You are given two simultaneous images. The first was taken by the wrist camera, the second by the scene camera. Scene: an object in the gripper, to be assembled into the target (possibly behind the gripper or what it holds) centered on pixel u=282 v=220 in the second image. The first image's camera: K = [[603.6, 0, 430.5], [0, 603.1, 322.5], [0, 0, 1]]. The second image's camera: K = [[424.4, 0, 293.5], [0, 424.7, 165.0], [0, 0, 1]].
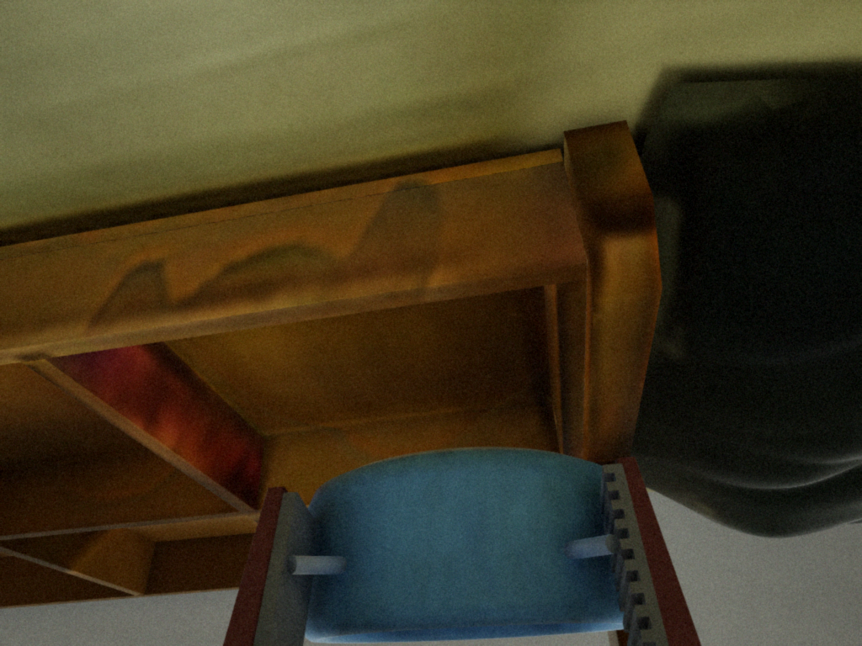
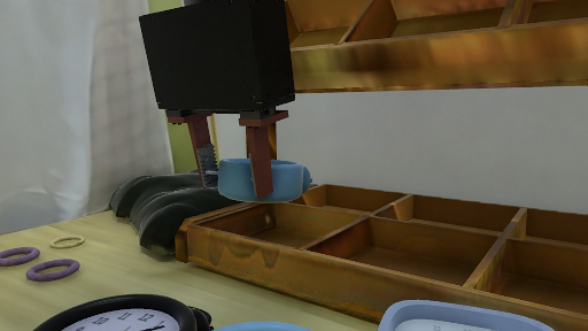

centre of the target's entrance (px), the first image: (359, 431)
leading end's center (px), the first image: (464, 486)
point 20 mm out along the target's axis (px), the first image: (357, 495)
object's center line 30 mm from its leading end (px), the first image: (471, 602)
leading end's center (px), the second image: (259, 197)
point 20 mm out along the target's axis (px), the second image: (282, 200)
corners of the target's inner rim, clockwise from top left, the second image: (195, 224), (271, 201), (364, 215), (298, 248)
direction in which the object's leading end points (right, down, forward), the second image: [-0.06, 1.00, 0.08]
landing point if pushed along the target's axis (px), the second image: (260, 215)
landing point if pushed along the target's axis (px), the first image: (459, 422)
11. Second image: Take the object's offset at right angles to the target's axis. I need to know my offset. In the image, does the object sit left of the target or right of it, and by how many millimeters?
Left of it, 22.9 mm
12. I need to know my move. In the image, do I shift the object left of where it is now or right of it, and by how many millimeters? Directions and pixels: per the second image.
Right of it, 22.9 mm
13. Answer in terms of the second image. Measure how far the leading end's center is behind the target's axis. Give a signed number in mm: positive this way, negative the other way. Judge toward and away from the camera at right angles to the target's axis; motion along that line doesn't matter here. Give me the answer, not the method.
20.9
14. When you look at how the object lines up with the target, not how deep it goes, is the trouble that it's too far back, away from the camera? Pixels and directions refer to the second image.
Yes
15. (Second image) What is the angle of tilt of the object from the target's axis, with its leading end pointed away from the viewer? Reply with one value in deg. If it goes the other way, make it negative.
-3.8
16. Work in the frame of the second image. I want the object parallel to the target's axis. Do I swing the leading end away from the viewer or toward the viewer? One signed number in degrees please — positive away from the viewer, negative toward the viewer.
3.8
